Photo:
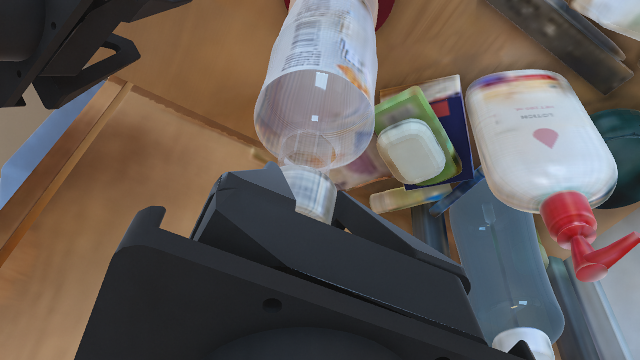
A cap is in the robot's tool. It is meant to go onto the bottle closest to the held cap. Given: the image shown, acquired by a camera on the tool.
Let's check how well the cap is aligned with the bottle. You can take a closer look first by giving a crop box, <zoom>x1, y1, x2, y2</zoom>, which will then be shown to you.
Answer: <zoom>250, 100, 370, 220</zoom>
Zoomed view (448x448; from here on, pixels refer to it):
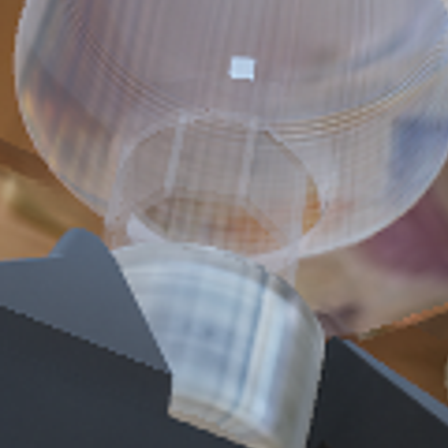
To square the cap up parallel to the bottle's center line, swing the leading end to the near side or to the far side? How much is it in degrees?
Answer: far side, 13 degrees
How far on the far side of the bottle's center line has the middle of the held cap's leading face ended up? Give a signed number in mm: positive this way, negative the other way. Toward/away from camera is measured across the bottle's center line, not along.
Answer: -0.8
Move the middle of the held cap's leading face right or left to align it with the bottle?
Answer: left
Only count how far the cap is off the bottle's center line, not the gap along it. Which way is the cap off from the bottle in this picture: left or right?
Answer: right
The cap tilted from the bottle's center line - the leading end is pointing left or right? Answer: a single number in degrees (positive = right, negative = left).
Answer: +2
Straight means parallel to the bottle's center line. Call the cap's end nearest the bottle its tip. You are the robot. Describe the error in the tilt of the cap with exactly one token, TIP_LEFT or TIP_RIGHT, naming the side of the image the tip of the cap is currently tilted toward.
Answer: TIP_RIGHT
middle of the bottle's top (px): (198, 267)
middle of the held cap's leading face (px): (196, 313)
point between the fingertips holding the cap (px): (189, 332)
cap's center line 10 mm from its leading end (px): (179, 388)
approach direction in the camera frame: [0.09, -0.65, 0.75]
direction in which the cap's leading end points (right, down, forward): [0.16, -0.80, 0.58]
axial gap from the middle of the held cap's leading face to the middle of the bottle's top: 8.7 mm
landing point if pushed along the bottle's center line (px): (205, 263)
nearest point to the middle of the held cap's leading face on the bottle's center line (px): (189, 317)
